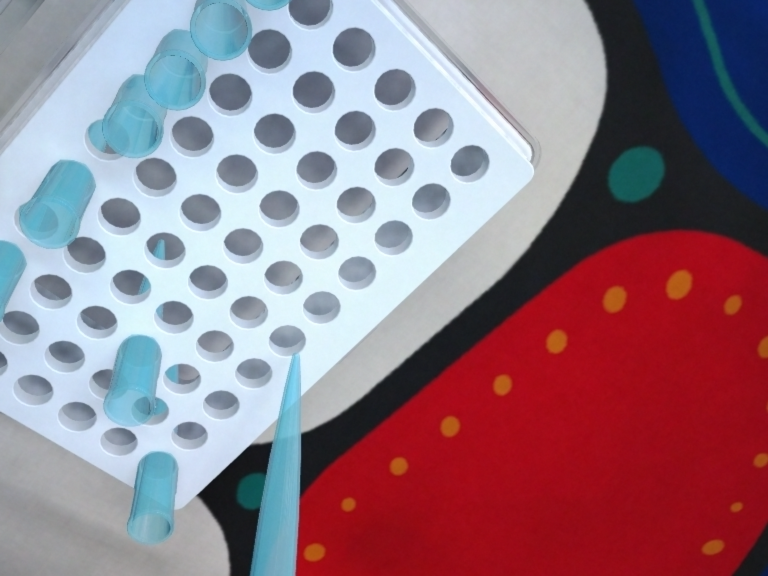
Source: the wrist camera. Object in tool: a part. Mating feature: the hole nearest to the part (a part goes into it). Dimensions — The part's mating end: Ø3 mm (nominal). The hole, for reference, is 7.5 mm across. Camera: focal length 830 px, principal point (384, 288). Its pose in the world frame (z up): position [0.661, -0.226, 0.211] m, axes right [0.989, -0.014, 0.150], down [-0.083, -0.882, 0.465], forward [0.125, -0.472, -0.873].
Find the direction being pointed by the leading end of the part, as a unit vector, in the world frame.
[0.15, 0.21, -0.97]
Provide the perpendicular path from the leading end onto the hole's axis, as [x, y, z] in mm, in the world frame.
[-1.6, -1.0, 0.0]
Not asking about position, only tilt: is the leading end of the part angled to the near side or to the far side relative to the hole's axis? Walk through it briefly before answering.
Leading end at (296, 355)
30 mm back along its center line: (283, 477)
If it were straight, that would be at (306, 449)
The difference has a component of 28.6 px to the far side
At about 4.55 px/mm, that's 28.6 / 4.55 = 6.3 mm
Its rear end leans asin(6.3 / 30) = 12° that way, so its leading end points to the near side
Final answer: near side
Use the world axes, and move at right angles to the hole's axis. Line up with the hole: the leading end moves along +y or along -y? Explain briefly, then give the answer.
Move right ≈ -1.6 mm, along [1.00, 0.02, 0.00]
Move to the far side ≈ 0.9 mm, along [0.02, -1.00, 0.00]
y: -1.6 × 0.02 + 0.9 × -1.0 = -0.9 mm
Final answer: -y
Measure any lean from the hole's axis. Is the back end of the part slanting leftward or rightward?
It slants leftward.
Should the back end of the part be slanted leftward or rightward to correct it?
It should be slanted rightward.
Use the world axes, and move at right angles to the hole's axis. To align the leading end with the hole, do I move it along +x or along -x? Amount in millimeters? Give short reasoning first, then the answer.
Move right ≈ -1.6 mm, along [1.00, 0.02, 0.00]
Move to the far side ≈ 0.9 mm, along [0.02, -1.00, 0.00]
x: -1.6 × 1.0 + 0.9 × 0.02 = -1.6 mm
Final answer: -x, 1.6 mm
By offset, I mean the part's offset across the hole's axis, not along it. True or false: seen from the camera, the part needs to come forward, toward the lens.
False
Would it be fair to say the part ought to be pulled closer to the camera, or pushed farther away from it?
pushed
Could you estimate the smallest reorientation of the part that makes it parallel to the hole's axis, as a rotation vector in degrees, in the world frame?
[-12, 8, 0]
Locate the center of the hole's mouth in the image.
(287, 341)
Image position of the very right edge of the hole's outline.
(305, 339)
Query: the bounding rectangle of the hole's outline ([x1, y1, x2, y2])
[269, 326, 305, 356]
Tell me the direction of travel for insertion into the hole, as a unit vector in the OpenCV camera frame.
[-0.15, -0.46, 0.87]
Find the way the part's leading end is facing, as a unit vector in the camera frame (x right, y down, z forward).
[0.00, -0.65, 0.76]
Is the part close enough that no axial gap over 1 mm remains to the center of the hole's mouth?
no
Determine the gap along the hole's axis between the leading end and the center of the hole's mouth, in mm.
7.1 mm
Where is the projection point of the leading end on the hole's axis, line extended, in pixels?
(288, 359)
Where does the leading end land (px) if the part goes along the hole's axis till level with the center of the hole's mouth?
(294, 337)
